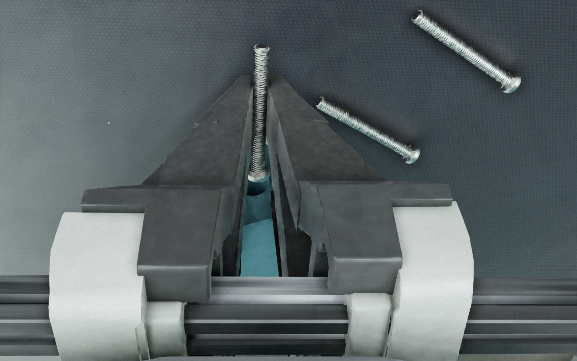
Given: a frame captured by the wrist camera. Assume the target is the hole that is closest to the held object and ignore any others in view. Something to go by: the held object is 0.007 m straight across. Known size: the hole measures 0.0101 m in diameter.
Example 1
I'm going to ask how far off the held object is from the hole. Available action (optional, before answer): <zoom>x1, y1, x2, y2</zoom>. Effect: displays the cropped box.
<zoom>190, 90, 330, 230</zoom>
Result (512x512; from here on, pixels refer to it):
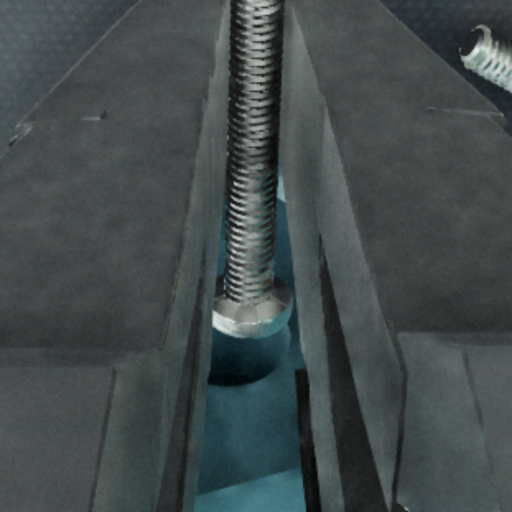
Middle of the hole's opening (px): (227, 336)
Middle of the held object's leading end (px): (247, 321)
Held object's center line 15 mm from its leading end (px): (252, 167)
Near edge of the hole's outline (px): (226, 386)
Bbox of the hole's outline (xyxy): [165, 287, 290, 386]
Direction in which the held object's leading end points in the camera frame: [-0.05, 0.78, 0.63]
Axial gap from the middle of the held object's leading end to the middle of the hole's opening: 2.4 mm
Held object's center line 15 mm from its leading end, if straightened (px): (251, 198)
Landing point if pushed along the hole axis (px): (246, 339)
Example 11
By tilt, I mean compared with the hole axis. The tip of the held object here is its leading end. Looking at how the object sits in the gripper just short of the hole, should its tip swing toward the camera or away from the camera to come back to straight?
Its tip should swing 13° away from the camera.
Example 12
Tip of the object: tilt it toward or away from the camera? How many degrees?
Away, 13°
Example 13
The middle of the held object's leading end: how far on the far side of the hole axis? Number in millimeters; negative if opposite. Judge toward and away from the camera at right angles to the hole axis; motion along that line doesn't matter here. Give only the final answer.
-0.3
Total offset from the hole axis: 1.6 mm
